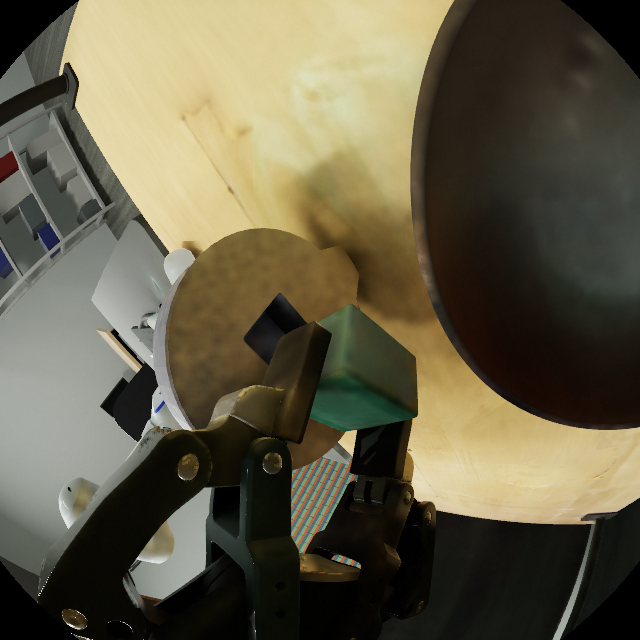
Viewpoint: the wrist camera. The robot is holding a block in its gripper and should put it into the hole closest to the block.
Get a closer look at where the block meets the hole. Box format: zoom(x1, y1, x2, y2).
zoom(140, 210, 470, 540)
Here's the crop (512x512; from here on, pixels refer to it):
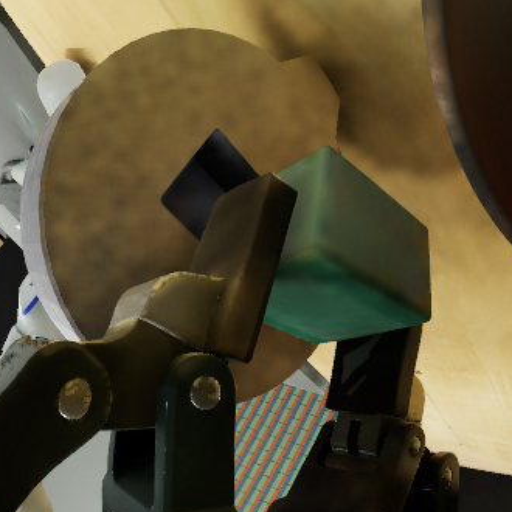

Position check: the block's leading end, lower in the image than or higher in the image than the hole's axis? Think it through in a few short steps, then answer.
Leading end at (269, 278), hole at (237, 213)
Gap along the axis ≈ 15.0 mm
Pushed straight in, it lands at (234, 276)
Its miss has a component of 62.9 px down in the image
Scale that way ≈ 3.41 px/mm
Offset = 62.9 / 3.41 = 18.4 mm
=> lower

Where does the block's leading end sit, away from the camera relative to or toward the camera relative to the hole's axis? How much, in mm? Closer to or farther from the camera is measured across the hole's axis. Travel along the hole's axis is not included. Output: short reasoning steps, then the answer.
Leading end at (269, 278), hole at (237, 213)
Gap along the axis ≈ 15.0 mm
Pushed straight in, it lands at (234, 276)
Its miss has a component of 5.5 px toward the camera
Scale that way ≈ 2.68 px/mm
Offset = 5.5 / 2.68 = 2.1 mm
=> toward, 2.1 mm

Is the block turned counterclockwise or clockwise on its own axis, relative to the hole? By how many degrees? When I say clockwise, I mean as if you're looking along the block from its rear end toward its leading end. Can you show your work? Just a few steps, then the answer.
Across its leading end, its midline runs from (261, 323) to (276, 237)
Matched to the hole, that would run from (253, 319) to (283, 242)
So it's rolled about 12° counterclockwise
=> counterclockwise, 12 deg

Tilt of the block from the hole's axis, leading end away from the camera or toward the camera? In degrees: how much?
toward, 1 deg

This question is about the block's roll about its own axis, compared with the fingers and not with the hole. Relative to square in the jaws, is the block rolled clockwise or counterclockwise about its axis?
counterclockwise

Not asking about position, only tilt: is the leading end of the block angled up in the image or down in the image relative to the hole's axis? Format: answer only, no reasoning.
down

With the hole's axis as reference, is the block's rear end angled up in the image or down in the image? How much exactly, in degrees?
up, 15 deg
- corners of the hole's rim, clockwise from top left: (217, 125), (299, 222), (259, 297), (158, 200)
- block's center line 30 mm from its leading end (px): (359, 247)
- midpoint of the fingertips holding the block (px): (329, 233)
